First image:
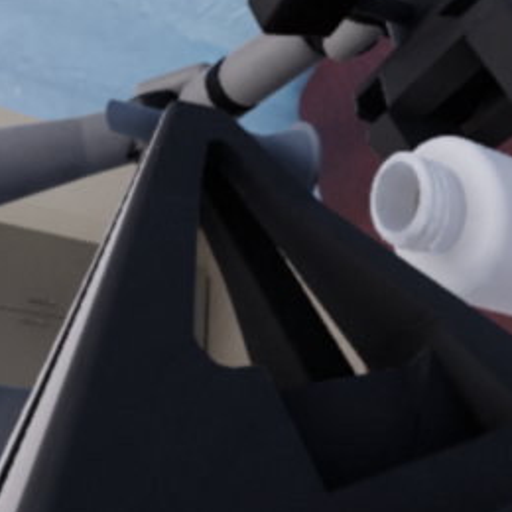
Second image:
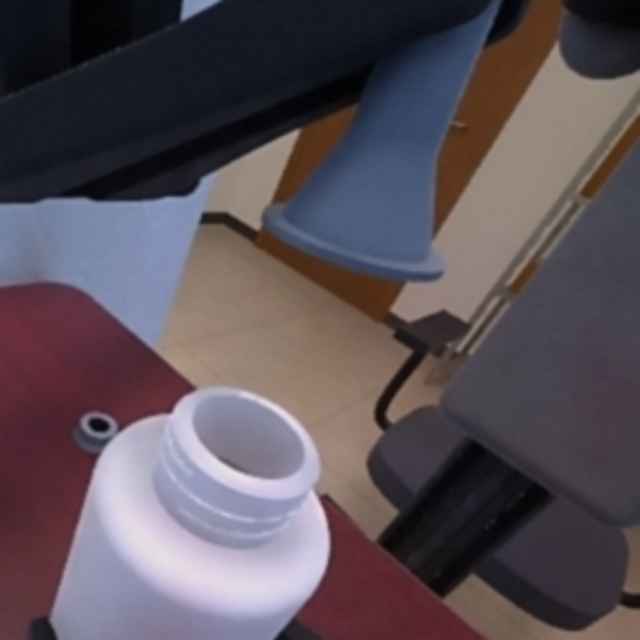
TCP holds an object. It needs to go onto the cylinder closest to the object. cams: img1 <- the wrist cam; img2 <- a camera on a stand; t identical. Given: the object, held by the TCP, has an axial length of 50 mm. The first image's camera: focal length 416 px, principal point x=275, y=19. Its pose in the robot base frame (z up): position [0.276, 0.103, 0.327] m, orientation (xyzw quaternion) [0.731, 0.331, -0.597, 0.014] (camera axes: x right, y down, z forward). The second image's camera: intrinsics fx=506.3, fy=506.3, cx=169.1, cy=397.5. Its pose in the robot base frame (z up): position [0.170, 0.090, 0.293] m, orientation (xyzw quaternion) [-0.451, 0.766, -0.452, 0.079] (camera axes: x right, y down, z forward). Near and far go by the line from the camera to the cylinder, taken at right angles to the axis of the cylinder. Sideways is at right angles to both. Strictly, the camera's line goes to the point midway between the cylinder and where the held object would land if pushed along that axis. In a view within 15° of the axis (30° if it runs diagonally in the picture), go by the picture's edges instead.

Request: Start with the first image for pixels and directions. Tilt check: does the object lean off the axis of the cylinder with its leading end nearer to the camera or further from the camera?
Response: Further
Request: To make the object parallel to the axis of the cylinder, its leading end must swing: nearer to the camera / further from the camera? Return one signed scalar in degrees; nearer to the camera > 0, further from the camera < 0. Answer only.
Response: 5
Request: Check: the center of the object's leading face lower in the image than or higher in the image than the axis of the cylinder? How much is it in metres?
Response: Lower, 0.0005 m
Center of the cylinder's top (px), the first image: x=396, y=195
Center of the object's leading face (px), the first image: x=296, y=165
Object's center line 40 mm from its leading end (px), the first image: x=146, y=124
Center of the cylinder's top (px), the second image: x=249, y=433
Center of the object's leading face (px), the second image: x=349, y=242
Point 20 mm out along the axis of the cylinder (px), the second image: x=304, y=327
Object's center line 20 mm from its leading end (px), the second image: x=430, y=49
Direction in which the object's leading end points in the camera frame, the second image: [-0.21, 0.80, 0.56]
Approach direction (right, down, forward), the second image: [-0.29, 0.76, 0.58]
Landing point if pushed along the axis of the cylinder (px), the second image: x=250, y=431
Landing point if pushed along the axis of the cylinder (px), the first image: x=395, y=197
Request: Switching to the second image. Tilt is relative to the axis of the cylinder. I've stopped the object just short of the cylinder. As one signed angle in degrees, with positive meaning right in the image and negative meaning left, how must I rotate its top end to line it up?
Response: 5°
